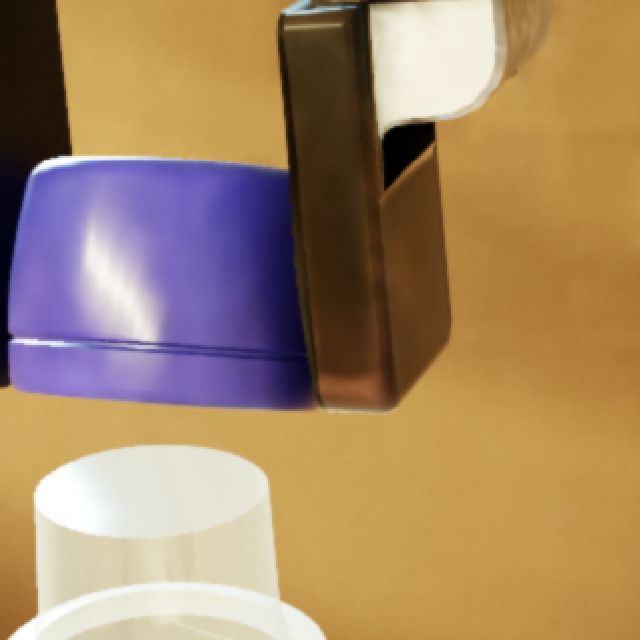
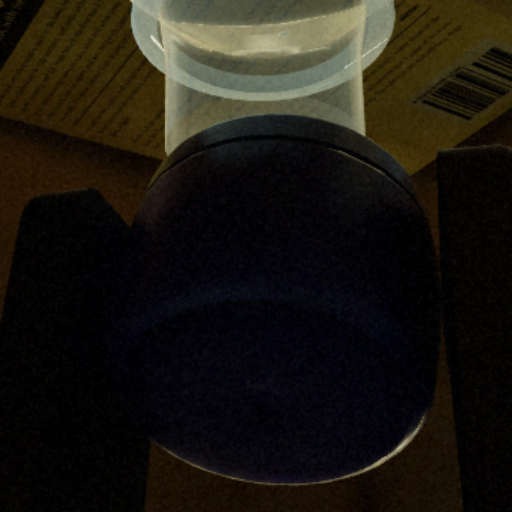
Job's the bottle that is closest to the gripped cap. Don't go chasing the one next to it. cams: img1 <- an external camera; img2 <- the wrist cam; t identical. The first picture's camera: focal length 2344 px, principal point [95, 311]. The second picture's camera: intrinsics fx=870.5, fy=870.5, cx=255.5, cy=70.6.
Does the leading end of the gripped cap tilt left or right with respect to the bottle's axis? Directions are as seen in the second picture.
right
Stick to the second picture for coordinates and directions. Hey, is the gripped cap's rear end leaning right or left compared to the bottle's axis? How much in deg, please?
left, 5.9°
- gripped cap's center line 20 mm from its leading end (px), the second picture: [267, 379]
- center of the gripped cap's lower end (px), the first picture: [165, 400]
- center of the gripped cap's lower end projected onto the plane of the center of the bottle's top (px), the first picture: [171, 489]
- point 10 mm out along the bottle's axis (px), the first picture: [145, 391]
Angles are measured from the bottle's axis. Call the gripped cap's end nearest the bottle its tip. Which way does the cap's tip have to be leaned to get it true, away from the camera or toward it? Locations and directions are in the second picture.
Toward
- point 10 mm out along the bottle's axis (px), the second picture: [267, 230]
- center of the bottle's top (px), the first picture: [151, 487]
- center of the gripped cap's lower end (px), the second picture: [285, 221]
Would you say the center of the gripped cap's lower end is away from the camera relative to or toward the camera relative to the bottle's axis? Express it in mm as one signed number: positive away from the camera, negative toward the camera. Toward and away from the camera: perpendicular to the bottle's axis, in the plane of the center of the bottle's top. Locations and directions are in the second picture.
-0.6
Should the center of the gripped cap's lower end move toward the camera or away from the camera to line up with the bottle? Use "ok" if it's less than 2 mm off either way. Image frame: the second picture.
ok
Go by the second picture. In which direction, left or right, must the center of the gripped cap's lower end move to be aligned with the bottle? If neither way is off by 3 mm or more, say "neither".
neither
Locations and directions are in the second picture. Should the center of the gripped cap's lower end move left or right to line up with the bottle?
left
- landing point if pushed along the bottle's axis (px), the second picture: [282, 147]
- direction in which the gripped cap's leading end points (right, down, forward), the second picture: [0.10, -0.55, 0.83]
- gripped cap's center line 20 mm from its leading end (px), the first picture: [179, 191]
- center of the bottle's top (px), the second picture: [265, 150]
